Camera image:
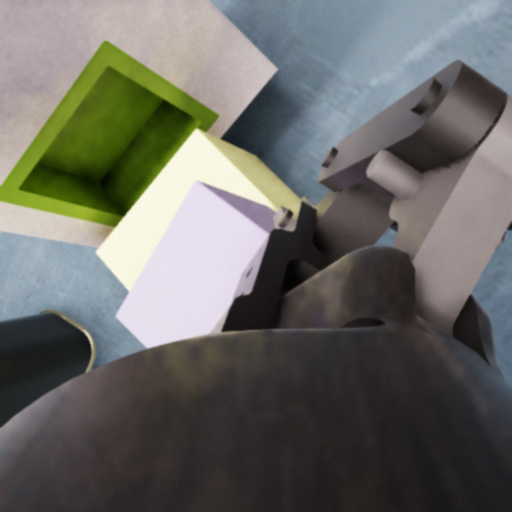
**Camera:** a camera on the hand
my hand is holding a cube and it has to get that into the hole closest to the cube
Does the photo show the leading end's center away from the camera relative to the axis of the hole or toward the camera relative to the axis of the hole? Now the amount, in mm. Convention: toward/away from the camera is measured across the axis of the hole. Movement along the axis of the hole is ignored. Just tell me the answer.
away, 0.2 mm
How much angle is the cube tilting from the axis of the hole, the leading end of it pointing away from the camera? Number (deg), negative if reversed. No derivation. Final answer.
1
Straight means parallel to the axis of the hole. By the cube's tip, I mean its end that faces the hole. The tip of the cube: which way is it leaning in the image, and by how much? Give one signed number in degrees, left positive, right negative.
11°
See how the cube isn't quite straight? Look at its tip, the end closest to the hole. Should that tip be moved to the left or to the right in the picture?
Right
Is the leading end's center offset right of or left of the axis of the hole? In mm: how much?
right, 0.2 mm
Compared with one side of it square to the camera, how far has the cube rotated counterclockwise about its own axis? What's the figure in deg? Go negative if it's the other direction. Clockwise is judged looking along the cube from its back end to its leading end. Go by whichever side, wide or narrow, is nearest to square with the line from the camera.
17
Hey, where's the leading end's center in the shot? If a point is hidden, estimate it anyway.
(198, 255)
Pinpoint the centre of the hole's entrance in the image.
(117, 153)
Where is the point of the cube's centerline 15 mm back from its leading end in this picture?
(228, 280)
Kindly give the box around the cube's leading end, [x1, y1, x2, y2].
[113, 178, 267, 316]
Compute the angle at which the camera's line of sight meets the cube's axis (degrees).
61°
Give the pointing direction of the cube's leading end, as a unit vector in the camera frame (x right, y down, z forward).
[-0.73, -0.56, 0.40]
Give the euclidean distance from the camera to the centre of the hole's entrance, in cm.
21.0 cm
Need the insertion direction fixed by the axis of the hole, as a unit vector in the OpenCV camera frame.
[-0.59, -0.70, 0.40]
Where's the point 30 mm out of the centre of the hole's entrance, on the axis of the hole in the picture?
(157, 203)
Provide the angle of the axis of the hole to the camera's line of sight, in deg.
48°
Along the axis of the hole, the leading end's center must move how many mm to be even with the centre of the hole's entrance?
57.2 mm
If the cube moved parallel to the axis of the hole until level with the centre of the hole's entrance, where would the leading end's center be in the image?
(118, 153)
